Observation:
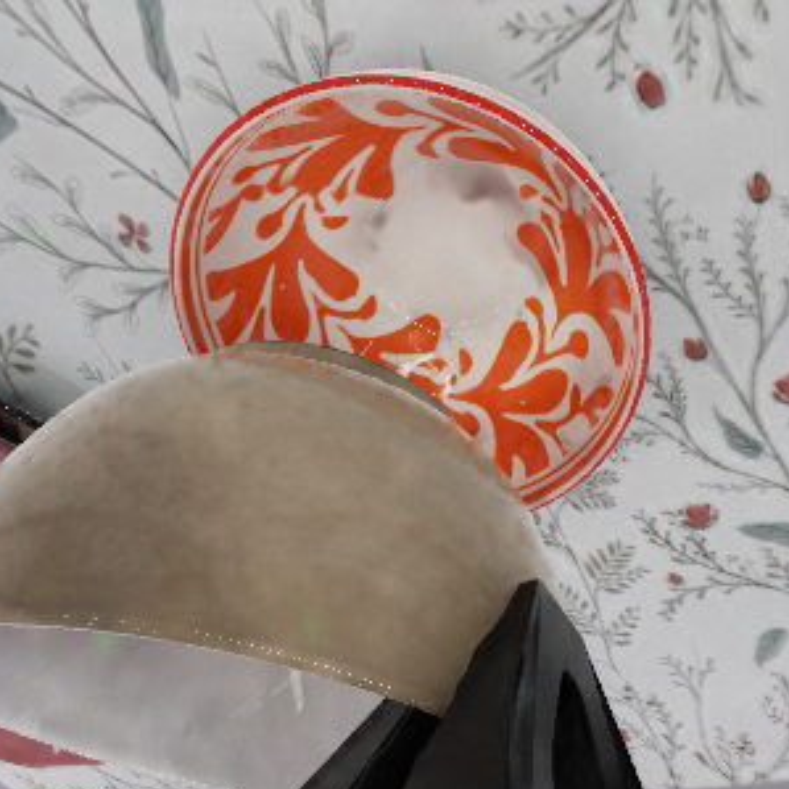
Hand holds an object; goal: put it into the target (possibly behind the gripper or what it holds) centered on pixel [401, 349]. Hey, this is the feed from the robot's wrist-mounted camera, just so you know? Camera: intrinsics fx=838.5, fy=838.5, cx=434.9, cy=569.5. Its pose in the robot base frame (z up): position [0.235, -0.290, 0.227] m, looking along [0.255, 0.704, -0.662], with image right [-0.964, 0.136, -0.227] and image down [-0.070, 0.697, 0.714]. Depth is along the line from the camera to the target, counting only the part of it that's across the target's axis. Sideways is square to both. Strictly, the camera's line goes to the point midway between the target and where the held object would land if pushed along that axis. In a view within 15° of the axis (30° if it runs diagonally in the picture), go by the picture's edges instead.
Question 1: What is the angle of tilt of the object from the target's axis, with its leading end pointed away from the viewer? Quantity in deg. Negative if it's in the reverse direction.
-15
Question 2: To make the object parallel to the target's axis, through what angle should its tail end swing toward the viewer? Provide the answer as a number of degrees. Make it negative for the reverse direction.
15
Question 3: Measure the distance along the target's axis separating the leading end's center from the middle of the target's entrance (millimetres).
36.2
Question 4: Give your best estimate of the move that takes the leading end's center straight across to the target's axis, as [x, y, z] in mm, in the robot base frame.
[-6.6, 1.5, 0.0]
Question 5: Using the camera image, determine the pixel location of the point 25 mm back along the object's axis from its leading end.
(297, 545)
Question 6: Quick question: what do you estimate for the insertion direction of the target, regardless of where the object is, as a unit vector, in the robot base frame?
[0.00, 0.00, -1.00]
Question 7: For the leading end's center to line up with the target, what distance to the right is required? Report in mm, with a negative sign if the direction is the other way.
6.4
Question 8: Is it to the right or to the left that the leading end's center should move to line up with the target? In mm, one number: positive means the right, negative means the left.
6.4
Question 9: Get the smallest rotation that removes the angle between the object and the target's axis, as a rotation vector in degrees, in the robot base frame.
[18, 1, 0]
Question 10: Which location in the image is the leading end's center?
(324, 437)
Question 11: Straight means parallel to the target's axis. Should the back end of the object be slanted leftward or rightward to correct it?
It should be slanted leftward.
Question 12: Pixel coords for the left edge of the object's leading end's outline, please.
(178, 389)
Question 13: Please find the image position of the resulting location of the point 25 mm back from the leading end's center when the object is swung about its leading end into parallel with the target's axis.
(282, 519)
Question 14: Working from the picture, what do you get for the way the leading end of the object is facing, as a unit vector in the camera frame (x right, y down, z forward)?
[0.16, -0.90, 0.41]
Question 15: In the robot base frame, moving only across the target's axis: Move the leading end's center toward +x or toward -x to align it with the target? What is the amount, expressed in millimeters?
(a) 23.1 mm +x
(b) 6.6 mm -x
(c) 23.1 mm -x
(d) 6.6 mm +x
b
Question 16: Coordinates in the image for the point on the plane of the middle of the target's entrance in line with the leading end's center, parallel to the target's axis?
(373, 343)
